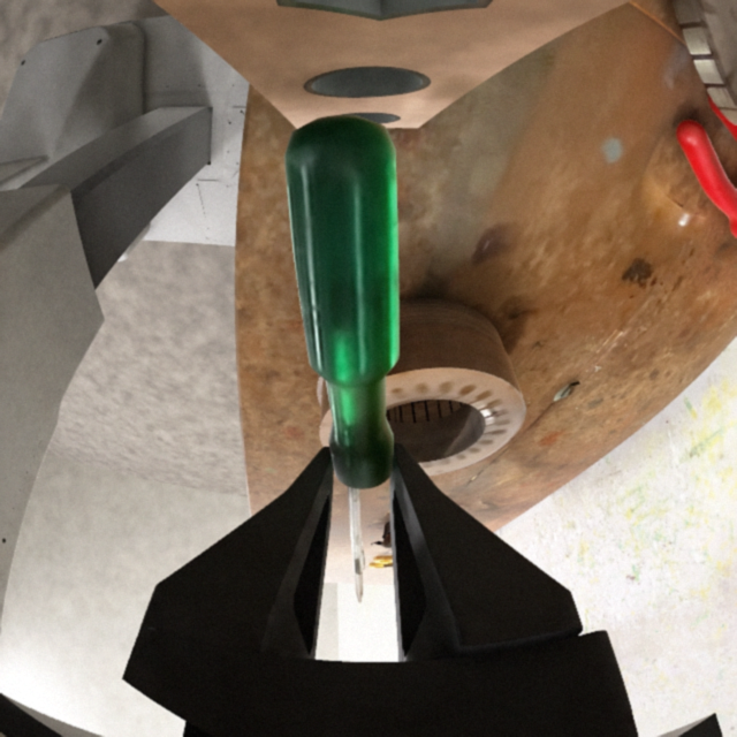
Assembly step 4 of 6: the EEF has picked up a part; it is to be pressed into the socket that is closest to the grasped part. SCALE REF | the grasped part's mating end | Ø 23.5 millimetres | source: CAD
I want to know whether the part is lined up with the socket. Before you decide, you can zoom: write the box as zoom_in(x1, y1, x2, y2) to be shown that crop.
zoom_in(150, 40, 600, 490)
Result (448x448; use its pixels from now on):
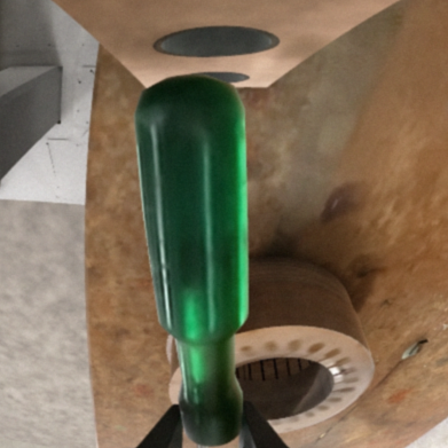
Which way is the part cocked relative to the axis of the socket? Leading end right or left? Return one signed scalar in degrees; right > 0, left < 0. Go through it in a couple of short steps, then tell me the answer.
Leading end at (187,76)
50 mm back along its center line: (200,288)
If it were straight, that would be at (200,289)
The difference has a component of 0.2 px right
At about 4.09 px/mm, that's 0.2 / 4.09 = 0.0 mm
Its back end leans asin(0.0 / 50) = 0° that way
=> 0
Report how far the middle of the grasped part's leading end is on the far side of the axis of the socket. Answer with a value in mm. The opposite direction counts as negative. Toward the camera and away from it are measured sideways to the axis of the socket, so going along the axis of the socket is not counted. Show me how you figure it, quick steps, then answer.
Leading end at (187,76), socket at (216,43)
Gap along the axis ≈ 8.8 mm
Pushed straight in, it lands at (185,39)
Its miss has a component of 6.3 px toward the camera
Scale that way ≈ 1.13 px/mm
Offset = 6.3 / 1.13 = 5.6 mm
=> -5.6
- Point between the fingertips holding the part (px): (211,417)
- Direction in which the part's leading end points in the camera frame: [-0.04, -0.87, -0.50]
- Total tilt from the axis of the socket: 1°
